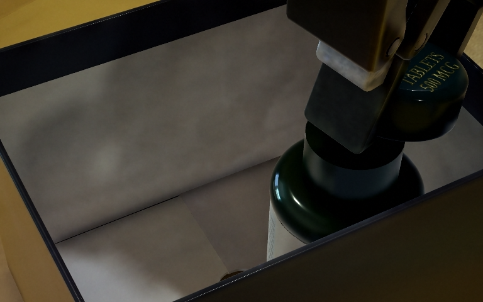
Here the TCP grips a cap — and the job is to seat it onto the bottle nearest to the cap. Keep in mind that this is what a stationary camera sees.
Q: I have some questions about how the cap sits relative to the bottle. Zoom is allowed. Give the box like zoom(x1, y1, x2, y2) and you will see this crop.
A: zoom(223, 0, 483, 260)
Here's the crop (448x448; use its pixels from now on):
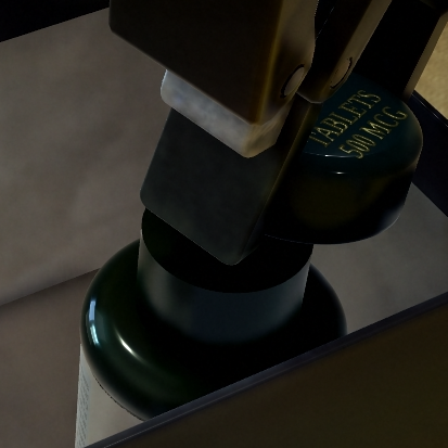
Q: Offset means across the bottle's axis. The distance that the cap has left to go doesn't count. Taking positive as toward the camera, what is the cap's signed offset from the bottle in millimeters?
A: -9 mm
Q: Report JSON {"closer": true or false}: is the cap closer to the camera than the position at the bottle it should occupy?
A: {"closer": false}
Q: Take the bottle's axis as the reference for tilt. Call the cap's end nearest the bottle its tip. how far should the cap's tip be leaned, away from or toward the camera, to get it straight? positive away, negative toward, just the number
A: +11°
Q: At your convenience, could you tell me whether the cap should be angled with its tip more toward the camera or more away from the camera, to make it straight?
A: Away
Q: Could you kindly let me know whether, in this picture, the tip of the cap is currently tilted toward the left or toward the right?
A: The tip is tilted toward the left.
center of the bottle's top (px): [227, 230]
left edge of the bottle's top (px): [141, 216]
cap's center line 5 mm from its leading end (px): [299, 159]
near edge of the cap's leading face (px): [286, 242]
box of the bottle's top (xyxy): [141, 172, 314, 292]
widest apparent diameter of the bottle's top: 174 px
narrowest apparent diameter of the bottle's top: 119 px
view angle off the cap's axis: 59°
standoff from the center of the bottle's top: 5 mm
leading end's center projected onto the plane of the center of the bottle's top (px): [289, 205]
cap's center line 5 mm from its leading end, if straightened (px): [296, 162]
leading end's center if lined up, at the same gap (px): [230, 208]
